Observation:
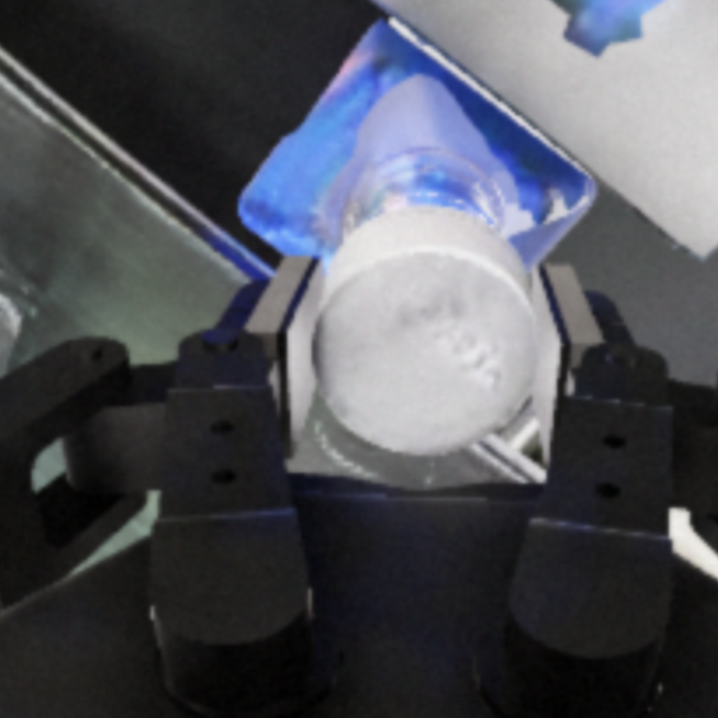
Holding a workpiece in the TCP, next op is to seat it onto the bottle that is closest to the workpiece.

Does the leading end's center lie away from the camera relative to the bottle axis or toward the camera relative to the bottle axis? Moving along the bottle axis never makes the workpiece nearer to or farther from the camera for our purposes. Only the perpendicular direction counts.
away
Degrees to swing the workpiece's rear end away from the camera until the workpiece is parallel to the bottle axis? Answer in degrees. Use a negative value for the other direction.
-1
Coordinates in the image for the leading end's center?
(426, 305)
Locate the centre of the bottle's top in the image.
(427, 267)
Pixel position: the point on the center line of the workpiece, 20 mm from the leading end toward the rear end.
(425, 351)
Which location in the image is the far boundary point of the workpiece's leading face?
(426, 397)
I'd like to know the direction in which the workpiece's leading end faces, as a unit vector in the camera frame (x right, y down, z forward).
[-0.02, -0.30, 0.95]
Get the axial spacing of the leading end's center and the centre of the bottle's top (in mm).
13 mm
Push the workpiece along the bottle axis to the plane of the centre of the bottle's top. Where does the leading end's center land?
(426, 281)
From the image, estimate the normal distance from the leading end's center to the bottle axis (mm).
3 mm
